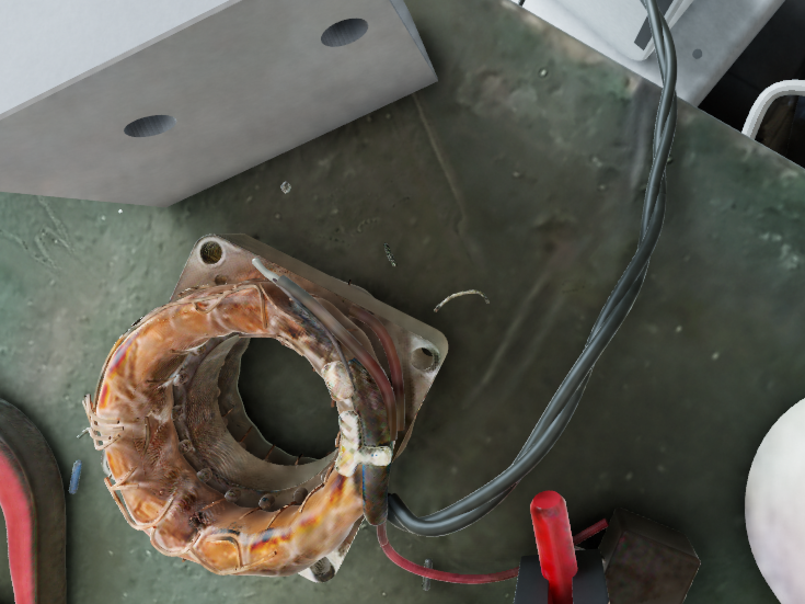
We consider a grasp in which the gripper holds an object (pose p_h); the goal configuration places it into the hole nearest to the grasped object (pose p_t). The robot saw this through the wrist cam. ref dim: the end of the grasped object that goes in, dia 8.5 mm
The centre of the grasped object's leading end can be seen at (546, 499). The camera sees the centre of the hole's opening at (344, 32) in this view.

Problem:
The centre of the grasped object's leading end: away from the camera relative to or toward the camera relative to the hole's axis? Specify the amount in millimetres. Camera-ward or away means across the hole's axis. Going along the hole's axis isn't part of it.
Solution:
Toward, 0.1 mm
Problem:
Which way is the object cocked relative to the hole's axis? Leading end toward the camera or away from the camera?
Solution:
Toward
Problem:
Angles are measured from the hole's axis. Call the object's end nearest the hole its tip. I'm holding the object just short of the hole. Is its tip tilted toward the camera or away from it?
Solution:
Toward the camera.
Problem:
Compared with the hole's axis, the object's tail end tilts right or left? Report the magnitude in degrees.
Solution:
Left, 11°
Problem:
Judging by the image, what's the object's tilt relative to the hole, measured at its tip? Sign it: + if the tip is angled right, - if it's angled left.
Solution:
11°
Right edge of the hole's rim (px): (368, 23)
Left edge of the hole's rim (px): (321, 42)
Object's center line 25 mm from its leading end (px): (564, 590)
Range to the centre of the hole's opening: 13.7 cm
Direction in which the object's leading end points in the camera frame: [-0.19, -0.95, -0.24]
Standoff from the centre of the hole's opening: 112.2 mm
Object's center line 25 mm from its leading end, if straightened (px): (589, 597)
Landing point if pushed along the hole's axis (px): (344, 32)
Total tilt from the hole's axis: 16°
